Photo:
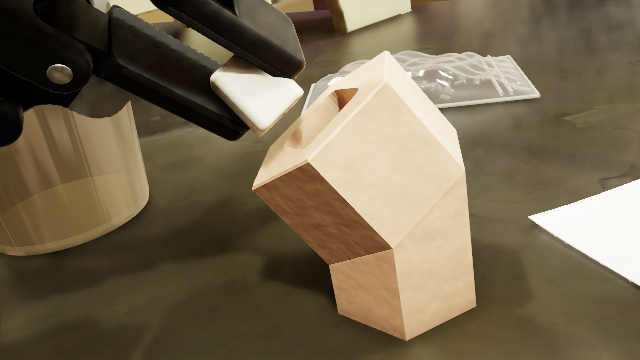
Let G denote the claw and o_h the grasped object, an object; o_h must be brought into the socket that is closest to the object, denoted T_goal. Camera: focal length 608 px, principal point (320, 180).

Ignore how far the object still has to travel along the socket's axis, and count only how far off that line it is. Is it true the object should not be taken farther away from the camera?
Yes

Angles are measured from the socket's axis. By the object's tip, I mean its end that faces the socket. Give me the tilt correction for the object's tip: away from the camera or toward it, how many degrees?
Away from the camera, 10°

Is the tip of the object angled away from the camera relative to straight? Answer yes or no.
no

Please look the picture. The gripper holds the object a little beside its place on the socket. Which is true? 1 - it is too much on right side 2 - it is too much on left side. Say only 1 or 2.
2

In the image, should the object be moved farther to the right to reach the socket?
Yes
